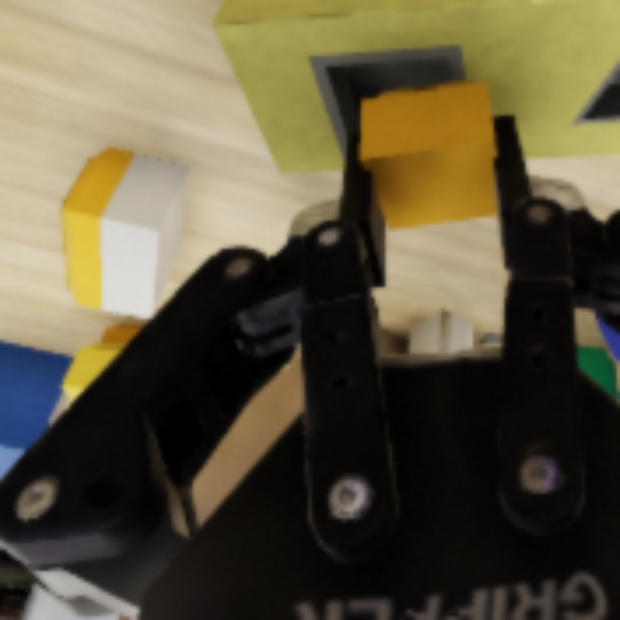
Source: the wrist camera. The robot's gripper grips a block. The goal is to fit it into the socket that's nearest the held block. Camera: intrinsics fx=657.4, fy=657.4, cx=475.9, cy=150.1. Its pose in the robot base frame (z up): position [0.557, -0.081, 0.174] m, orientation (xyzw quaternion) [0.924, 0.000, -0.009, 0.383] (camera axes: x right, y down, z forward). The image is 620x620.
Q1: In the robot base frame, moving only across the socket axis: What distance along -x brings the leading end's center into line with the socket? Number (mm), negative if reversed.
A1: 10.0
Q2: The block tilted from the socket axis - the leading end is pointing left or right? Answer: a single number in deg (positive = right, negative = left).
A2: -7.0
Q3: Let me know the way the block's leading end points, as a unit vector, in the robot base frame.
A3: [-0.11, 0.11, -0.99]
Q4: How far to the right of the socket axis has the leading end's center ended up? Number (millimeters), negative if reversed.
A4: 10.0
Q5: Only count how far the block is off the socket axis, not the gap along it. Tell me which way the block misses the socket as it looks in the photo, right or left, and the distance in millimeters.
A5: Right, 10.0 millimeters
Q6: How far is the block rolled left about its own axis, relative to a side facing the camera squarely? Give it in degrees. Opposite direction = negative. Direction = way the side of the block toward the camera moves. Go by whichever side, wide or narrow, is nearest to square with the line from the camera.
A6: 7.0
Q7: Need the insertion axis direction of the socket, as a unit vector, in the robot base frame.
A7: [0.00, 0.00, -1.00]
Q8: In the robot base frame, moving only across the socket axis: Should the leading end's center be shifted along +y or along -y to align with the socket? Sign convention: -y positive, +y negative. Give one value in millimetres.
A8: -0.8
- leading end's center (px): [433, 118]
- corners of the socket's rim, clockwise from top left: [324, 66], [448, 57], [463, 147], [353, 154]
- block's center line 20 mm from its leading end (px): [437, 177]
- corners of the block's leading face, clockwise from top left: [374, 92], [475, 77], [486, 141], [396, 154]
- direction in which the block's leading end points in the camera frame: [-0.09, -0.78, 0.62]
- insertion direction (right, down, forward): [0.02, -0.71, 0.71]
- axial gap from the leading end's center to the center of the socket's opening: 2.9 mm
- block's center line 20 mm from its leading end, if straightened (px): [428, 171]
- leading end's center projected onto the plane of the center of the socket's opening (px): [434, 111]
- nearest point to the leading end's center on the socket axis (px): [396, 116]
